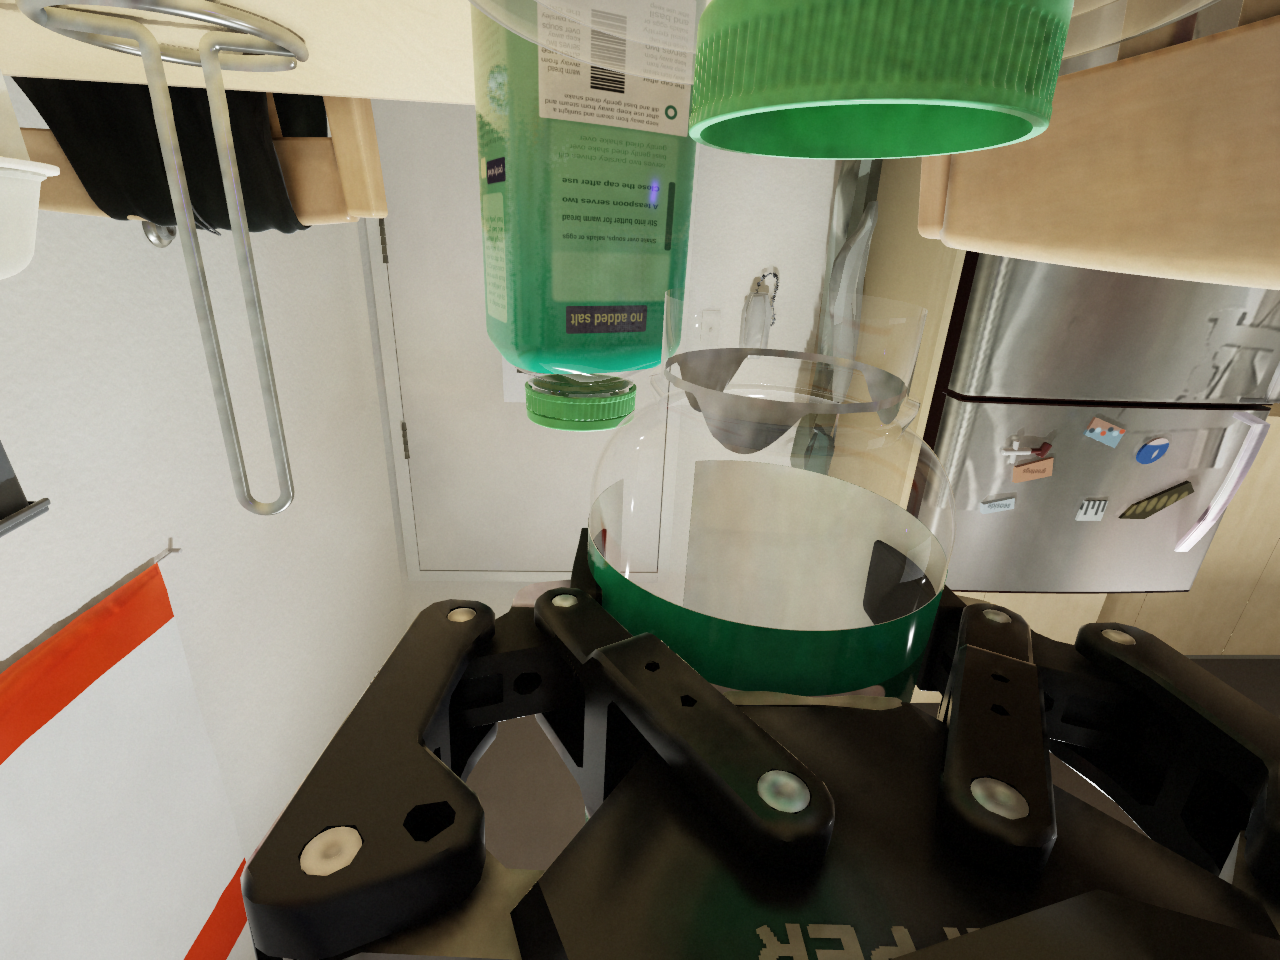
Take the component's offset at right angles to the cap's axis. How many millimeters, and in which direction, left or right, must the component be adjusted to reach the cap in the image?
7 mm, right
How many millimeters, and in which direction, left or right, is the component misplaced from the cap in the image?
7 mm, left
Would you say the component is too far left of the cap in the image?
Yes
